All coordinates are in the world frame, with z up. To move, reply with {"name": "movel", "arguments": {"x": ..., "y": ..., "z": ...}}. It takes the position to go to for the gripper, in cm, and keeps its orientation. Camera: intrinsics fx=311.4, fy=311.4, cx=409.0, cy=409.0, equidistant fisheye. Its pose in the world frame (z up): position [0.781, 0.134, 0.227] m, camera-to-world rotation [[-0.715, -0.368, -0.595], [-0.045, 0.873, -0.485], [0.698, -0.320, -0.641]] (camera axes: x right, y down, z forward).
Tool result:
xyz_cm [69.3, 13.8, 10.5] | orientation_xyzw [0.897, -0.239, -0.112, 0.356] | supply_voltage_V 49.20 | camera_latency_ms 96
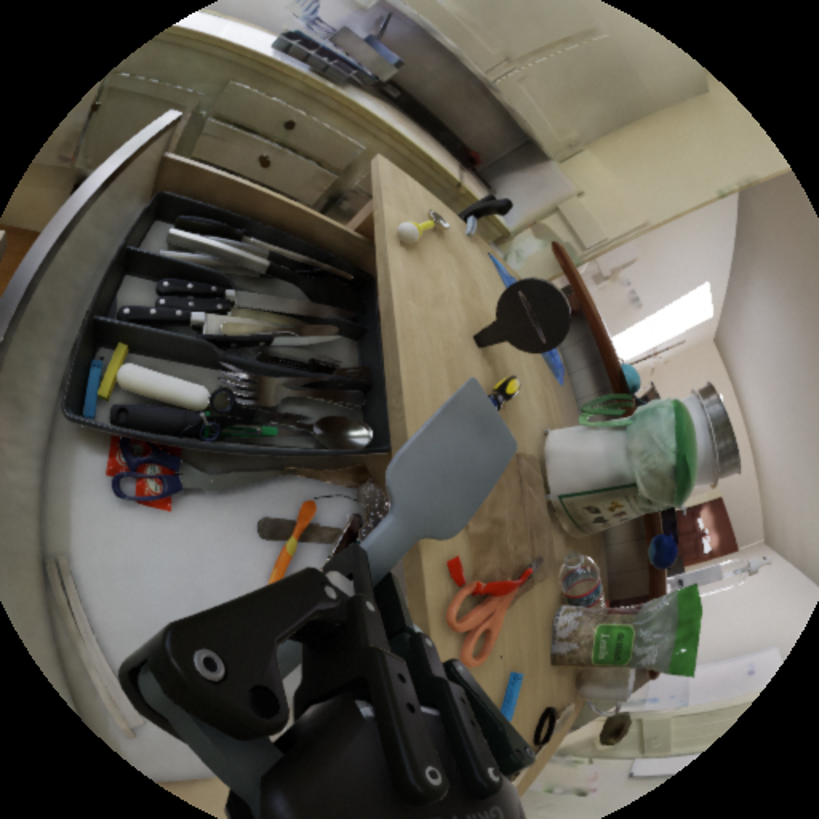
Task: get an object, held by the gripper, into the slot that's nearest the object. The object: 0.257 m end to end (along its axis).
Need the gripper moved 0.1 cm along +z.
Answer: {"name": "movel", "arguments": {"x": 69.3, "y": 13.8, "z": 10.6}}
